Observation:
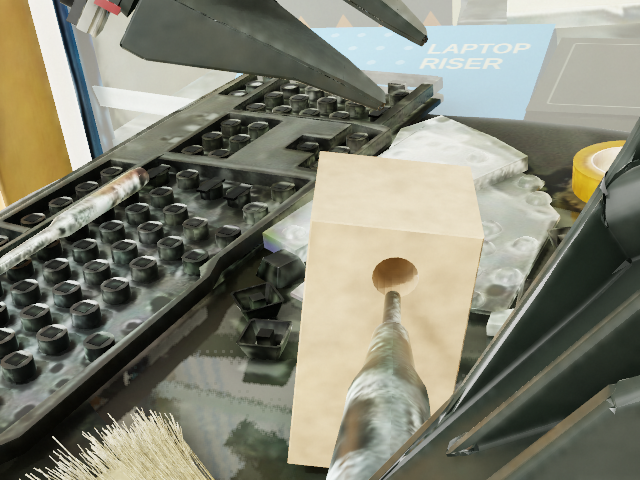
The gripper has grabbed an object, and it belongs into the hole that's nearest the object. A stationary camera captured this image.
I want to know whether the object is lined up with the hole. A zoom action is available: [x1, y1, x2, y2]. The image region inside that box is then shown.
[290, 210, 510, 430]
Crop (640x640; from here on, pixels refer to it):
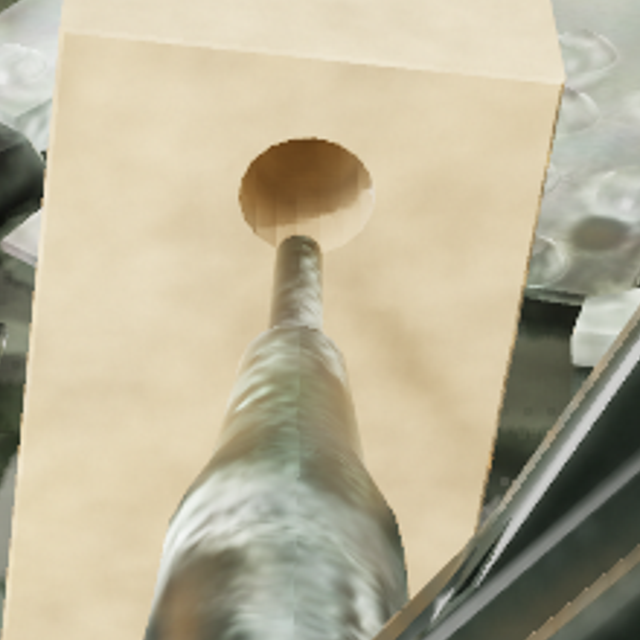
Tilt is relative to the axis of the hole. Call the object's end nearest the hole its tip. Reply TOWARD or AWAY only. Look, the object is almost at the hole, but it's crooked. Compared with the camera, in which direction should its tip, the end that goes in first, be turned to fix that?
TOWARD
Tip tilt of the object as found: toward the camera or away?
As found, the tip is tilted 7° away from the camera.
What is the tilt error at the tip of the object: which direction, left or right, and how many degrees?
Right, 2°
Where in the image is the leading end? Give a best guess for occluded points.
(298, 256)
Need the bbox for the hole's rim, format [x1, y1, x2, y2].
[239, 137, 374, 254]
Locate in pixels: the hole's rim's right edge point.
(375, 195)
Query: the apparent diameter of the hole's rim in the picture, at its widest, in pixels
135 px
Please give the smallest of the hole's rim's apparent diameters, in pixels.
116 px
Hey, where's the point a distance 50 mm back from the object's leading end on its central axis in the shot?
(285, 539)
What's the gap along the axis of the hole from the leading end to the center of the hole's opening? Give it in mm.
9.4 mm
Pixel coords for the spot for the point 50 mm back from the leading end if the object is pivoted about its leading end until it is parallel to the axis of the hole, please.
(305, 602)
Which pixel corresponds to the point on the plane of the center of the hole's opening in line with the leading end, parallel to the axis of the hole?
(297, 203)
